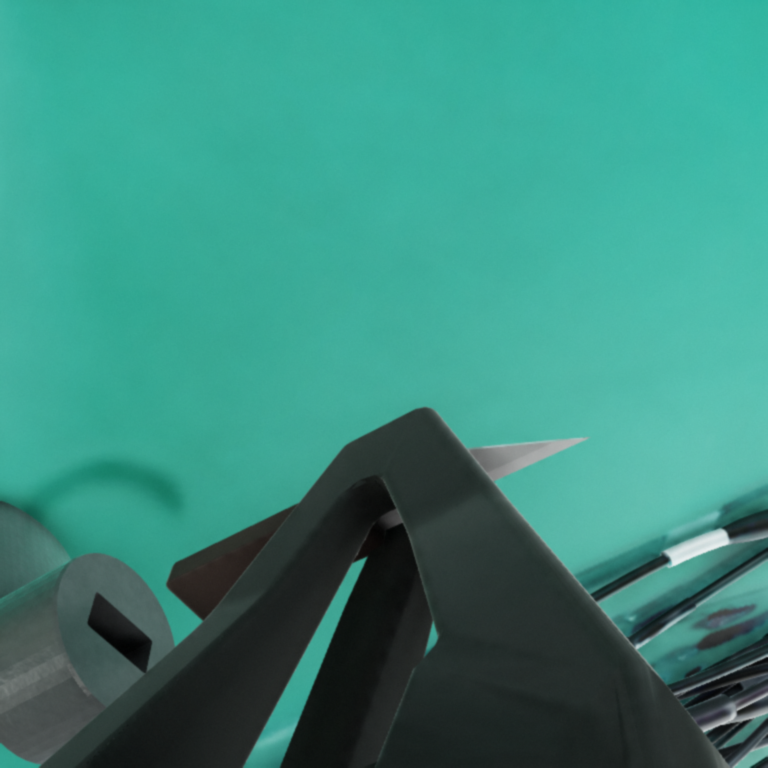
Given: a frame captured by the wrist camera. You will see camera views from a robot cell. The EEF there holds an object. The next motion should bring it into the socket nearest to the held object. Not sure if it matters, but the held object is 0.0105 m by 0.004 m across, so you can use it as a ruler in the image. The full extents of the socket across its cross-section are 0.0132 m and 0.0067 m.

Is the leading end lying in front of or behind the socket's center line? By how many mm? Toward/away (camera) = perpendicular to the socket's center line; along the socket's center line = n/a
0 mm
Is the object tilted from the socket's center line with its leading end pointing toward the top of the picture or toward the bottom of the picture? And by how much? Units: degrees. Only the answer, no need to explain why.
up, 2°
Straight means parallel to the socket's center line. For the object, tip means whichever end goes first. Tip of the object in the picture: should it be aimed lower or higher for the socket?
lower
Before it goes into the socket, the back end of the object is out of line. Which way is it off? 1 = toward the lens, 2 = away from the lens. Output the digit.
1
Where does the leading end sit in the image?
(187, 597)
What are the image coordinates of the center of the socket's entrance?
(121, 632)
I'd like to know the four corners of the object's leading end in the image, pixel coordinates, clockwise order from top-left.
(167, 566), (212, 608), (206, 628), (160, 585)
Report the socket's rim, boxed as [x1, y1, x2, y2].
[86, 590, 152, 674]
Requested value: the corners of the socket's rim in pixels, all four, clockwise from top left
(96, 590), (152, 640), (145, 674), (86, 624)
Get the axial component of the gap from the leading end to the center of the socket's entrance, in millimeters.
13 mm
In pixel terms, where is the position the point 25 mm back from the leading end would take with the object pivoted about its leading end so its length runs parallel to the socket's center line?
(328, 523)
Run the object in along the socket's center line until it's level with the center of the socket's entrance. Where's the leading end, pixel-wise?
(119, 632)
